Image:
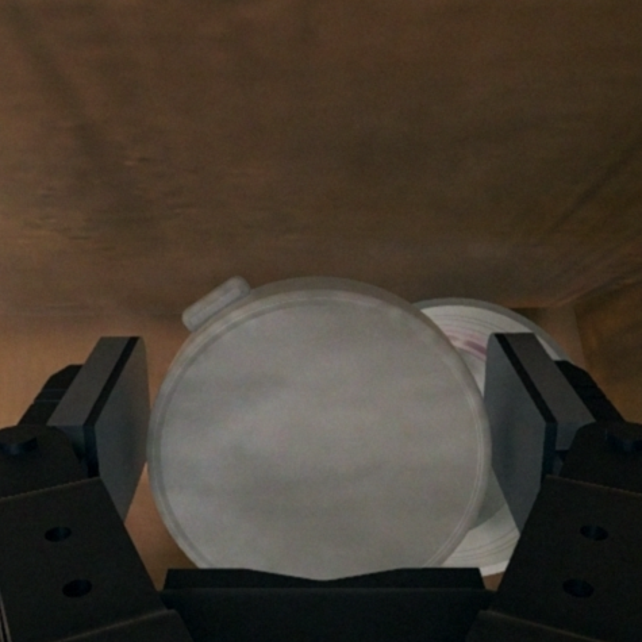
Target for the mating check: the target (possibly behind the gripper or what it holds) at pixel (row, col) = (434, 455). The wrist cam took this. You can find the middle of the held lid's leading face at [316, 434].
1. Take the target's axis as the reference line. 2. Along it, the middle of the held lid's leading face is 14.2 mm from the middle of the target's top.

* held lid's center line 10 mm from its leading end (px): [318, 457]
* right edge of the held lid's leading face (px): [478, 432]
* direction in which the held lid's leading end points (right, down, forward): [0.02, -0.24, 0.97]
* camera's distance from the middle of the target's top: 16.6 cm
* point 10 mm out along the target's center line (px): [464, 433]
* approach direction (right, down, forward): [0.04, 0.15, 0.99]
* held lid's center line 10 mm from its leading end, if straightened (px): [316, 432]
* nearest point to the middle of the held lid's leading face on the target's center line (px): [468, 432]
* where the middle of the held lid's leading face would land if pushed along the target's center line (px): [317, 436]

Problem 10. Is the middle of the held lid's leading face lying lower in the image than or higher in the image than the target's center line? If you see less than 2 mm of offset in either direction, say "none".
none

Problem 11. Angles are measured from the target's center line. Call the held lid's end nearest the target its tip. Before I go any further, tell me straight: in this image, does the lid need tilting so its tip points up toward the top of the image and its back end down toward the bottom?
No

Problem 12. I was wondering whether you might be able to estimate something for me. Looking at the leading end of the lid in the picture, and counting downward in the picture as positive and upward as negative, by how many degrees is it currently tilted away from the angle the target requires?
-23°
